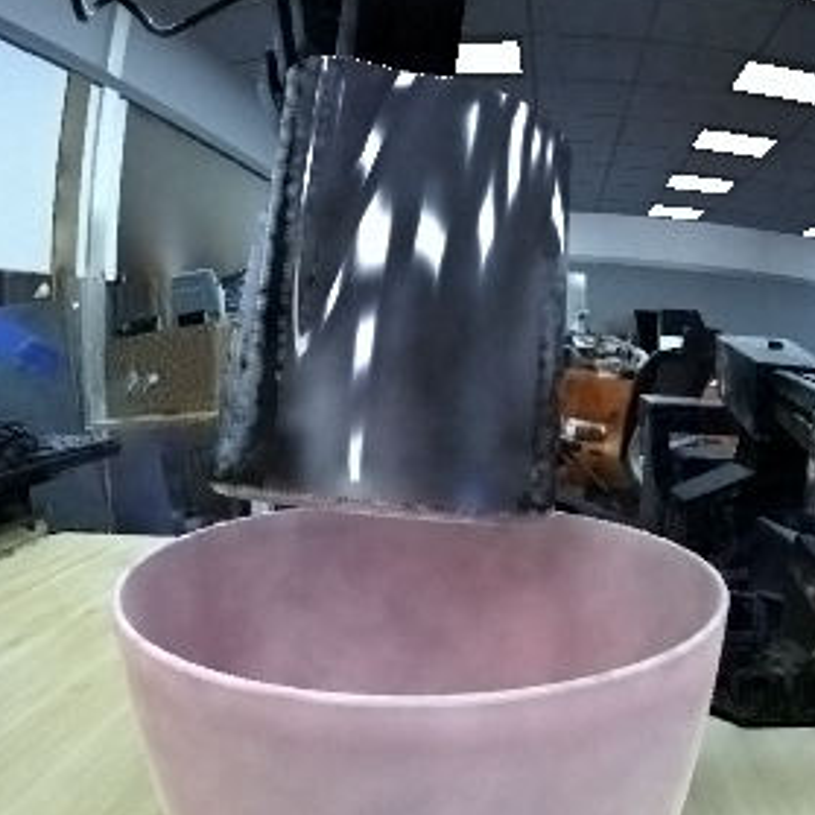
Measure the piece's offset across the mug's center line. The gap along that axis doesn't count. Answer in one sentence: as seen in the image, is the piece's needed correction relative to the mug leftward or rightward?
Its needed correction is rightward.
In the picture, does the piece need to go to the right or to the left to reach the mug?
It needs to go to the right.
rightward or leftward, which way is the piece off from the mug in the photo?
leftward
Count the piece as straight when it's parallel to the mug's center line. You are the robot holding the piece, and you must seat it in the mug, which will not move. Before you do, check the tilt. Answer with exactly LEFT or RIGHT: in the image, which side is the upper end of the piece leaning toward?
RIGHT
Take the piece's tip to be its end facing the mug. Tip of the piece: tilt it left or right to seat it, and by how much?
Right by 6°
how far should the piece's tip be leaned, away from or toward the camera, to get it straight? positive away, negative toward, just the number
+9°
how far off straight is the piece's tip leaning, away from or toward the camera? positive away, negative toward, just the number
-9°
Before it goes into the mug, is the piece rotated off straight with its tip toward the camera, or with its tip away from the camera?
It's rotated with its tip toward the camera.
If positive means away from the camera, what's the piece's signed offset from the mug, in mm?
+11 mm
